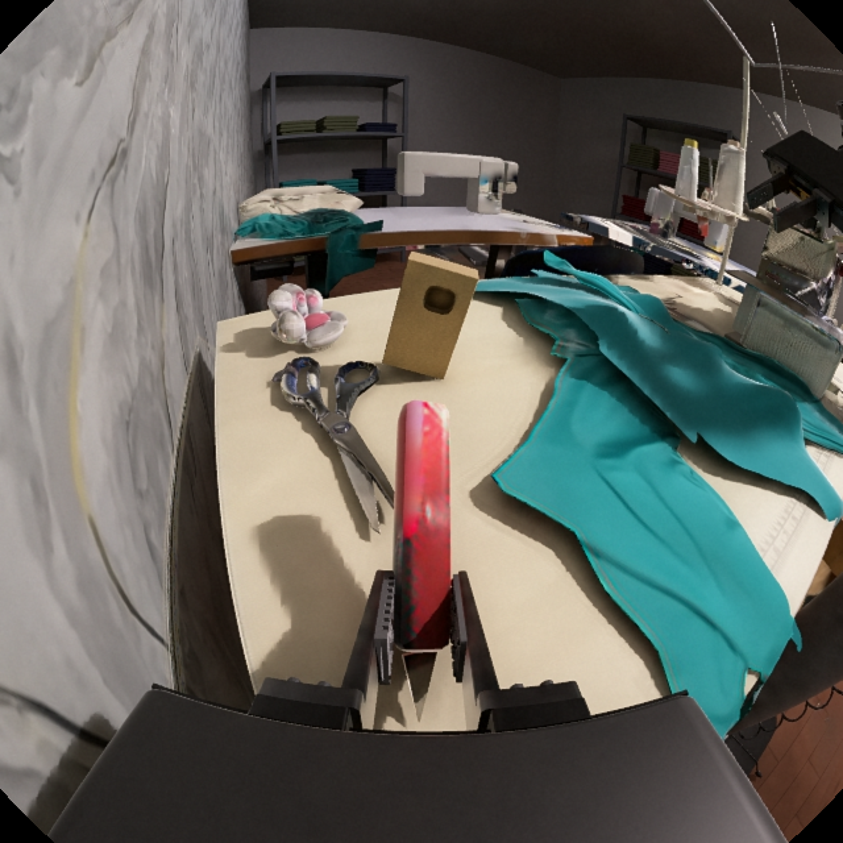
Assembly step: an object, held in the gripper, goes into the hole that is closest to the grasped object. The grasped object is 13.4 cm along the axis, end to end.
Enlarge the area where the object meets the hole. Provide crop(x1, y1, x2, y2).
crop(240, 200, 600, 560)
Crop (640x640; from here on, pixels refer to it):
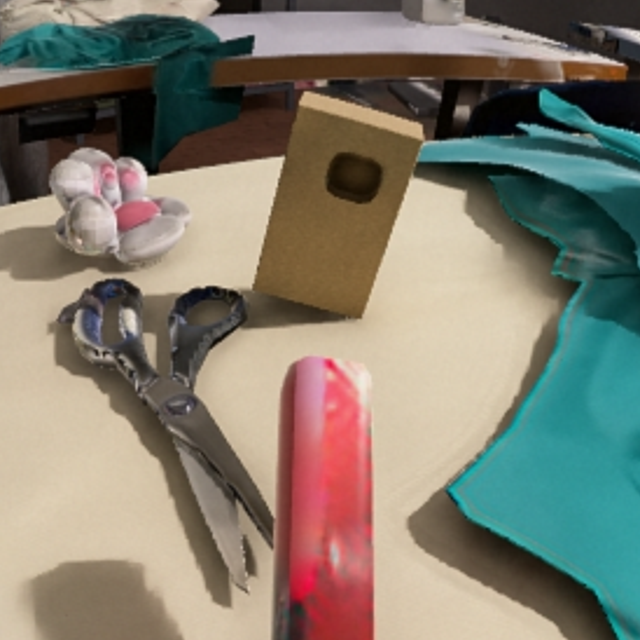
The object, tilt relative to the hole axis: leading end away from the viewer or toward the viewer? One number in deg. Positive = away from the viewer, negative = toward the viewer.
-26.9
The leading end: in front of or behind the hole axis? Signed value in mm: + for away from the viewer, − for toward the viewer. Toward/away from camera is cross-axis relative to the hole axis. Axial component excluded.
3
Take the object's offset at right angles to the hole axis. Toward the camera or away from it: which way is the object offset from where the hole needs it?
Away
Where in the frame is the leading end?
[326, 367]
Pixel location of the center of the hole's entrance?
[353, 178]
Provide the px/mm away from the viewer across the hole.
2.2
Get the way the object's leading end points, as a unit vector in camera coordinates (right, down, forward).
[0.01, -0.90, 0.43]
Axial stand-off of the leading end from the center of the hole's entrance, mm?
Unclear at this size: probably 126 to 156 mm. A closer look would settle it.
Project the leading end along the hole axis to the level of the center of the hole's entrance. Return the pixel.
[352, 185]
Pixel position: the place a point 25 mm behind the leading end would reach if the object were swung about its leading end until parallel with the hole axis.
[316, 432]
